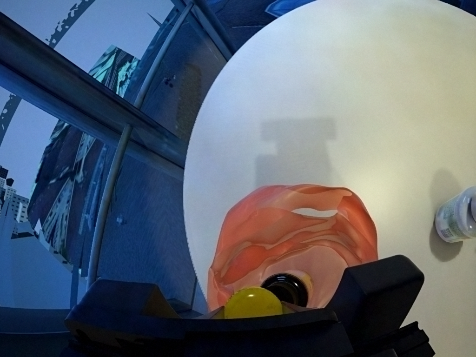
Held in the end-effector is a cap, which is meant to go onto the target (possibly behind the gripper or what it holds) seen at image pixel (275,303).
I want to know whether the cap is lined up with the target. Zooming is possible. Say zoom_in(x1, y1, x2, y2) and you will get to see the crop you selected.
zoom_in(200, 227, 330, 357)
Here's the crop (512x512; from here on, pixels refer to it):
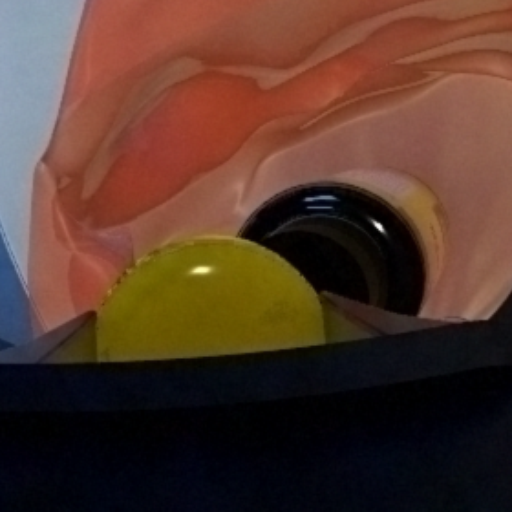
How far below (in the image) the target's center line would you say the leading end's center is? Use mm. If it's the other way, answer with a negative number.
1
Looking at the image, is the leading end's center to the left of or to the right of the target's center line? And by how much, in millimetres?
left, 6 mm
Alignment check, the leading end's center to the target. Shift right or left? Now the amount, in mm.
right, 6 mm
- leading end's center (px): (210, 339)
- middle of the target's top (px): (297, 299)
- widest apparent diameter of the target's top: 142 px
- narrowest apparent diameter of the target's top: 136 px
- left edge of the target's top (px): (227, 297)
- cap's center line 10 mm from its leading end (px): (211, 351)
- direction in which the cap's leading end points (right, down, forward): [0.05, 0.37, 0.93]
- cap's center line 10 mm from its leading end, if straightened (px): (190, 352)
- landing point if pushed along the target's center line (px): (269, 301)
